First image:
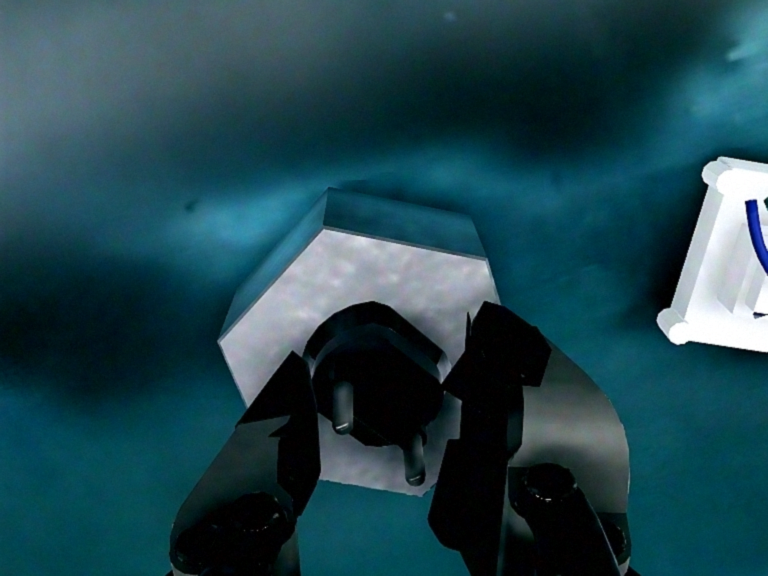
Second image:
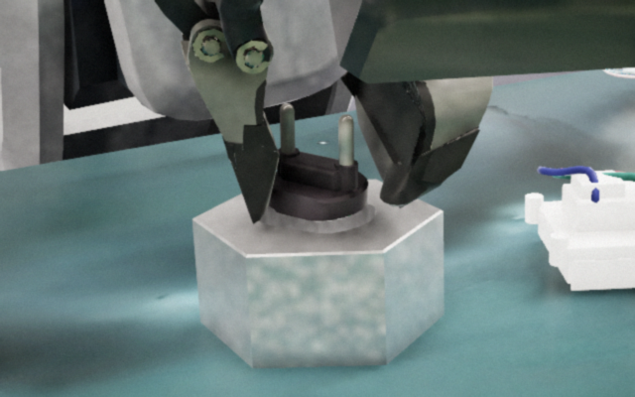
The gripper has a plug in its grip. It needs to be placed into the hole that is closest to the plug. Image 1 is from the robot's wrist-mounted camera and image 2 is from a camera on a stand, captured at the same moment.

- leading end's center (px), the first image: [376, 378]
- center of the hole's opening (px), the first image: [375, 371]
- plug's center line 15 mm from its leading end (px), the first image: [378, 417]
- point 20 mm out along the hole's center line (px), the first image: [376, 416]
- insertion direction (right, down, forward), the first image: [-0.02, -0.36, 0.93]
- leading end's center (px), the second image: [317, 202]
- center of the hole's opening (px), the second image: [317, 213]
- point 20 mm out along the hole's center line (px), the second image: [314, 146]
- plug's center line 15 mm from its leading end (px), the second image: [316, 153]
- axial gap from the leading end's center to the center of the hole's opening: 3.3 mm
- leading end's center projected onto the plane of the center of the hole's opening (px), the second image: [317, 213]
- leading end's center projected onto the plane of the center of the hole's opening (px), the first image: [376, 371]
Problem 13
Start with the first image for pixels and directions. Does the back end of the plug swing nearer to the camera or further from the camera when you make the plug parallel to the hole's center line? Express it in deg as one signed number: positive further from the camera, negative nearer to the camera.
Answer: -5
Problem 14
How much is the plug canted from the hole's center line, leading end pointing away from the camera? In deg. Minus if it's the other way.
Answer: -5
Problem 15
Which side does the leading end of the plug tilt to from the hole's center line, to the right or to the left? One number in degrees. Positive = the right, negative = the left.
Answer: 0
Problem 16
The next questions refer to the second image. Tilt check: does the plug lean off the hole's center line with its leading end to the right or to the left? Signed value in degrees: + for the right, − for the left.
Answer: -1
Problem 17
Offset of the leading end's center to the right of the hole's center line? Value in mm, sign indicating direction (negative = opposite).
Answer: 0.2
